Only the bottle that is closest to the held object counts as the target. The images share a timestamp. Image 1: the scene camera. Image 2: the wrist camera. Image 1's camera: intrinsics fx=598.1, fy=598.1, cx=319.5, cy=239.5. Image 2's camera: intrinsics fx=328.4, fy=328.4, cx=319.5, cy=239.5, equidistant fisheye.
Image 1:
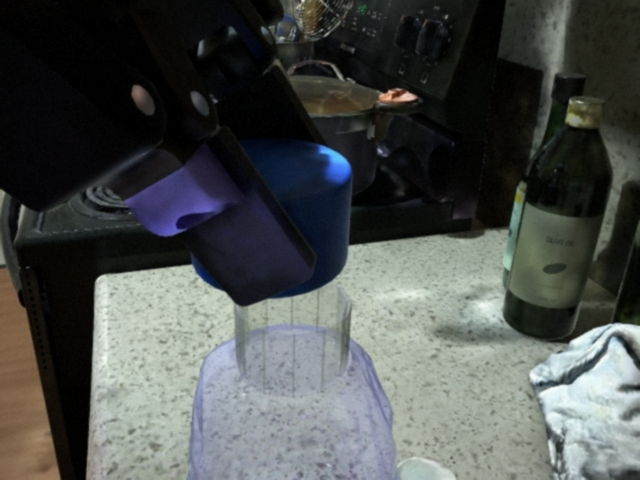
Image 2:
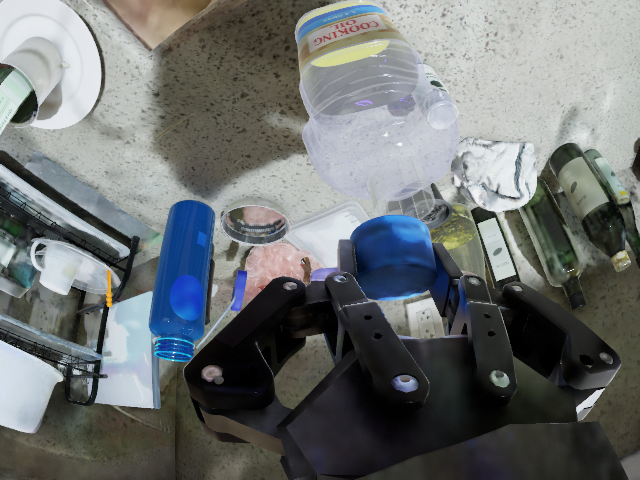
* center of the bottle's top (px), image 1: (293,301)
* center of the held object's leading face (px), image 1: (270,256)
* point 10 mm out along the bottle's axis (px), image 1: (293,272)
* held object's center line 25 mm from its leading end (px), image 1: (268,171)
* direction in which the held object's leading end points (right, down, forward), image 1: [-0.03, 0.87, 0.50]
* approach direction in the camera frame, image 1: [-0.03, 0.90, 0.43]
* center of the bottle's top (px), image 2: (405,207)
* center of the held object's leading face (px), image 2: (389,237)
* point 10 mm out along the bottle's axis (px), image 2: (409,221)
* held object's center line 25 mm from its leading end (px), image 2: (394,282)
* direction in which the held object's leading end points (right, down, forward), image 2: [0.01, -0.85, 0.53]
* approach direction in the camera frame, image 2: [-0.07, -0.84, 0.54]
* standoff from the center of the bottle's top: 22.1 mm
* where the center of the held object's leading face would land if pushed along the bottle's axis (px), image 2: (382,204)
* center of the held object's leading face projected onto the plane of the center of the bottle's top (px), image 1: (270,324)

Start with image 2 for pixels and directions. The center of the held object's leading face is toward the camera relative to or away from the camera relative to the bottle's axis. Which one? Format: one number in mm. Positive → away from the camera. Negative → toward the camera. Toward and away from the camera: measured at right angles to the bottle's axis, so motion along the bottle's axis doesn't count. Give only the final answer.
-8.3

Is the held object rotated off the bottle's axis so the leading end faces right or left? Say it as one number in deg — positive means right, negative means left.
4

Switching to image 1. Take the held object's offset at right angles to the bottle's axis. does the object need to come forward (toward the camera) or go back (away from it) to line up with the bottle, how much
back, 13.1 mm
